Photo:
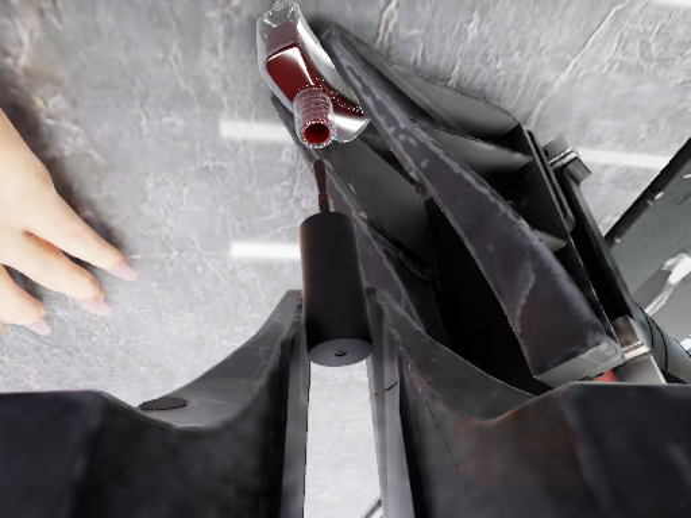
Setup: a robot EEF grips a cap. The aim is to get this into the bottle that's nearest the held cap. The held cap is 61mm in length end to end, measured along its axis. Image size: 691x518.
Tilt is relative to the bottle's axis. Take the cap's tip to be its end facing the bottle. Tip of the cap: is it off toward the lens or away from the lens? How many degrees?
Toward the lens, 3°
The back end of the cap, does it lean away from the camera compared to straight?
Yes
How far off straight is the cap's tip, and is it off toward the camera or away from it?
3°, toward the camera
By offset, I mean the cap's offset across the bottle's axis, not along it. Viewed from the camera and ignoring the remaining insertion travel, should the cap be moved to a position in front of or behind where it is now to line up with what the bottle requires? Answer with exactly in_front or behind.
in_front
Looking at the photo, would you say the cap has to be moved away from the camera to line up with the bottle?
No
